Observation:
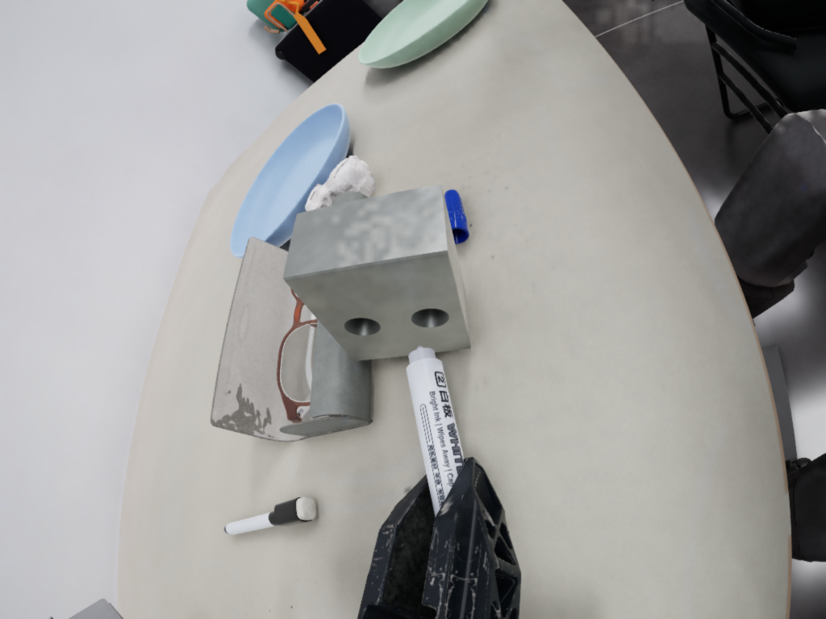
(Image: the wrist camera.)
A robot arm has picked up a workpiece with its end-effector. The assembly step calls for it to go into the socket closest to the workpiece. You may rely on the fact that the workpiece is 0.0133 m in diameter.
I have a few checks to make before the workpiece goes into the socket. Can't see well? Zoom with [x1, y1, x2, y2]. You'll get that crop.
[300, 260, 540, 500]
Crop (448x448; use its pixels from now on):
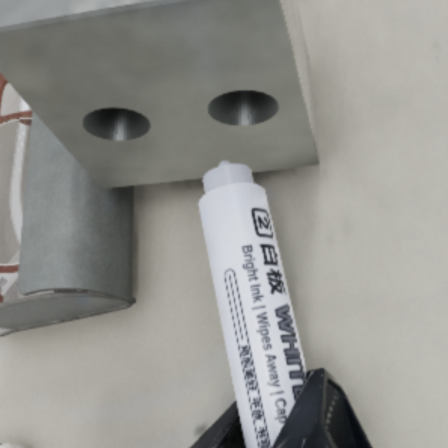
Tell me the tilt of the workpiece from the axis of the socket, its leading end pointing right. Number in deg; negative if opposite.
-9
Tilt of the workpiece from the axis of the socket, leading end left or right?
left
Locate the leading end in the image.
(223, 161)
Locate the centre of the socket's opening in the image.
(243, 108)
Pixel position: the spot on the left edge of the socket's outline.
(207, 110)
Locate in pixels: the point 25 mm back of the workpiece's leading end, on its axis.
(248, 277)
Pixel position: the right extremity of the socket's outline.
(278, 107)
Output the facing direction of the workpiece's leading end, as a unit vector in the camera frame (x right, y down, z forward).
[-0.18, -0.84, 0.52]
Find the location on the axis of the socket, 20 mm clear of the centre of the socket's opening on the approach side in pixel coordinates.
(247, 197)
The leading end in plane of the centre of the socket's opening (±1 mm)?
no
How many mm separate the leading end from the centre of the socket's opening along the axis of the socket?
11.5 mm
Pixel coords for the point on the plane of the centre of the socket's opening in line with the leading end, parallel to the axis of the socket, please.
(222, 111)
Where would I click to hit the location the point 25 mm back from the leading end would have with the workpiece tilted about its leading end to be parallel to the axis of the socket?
(227, 280)
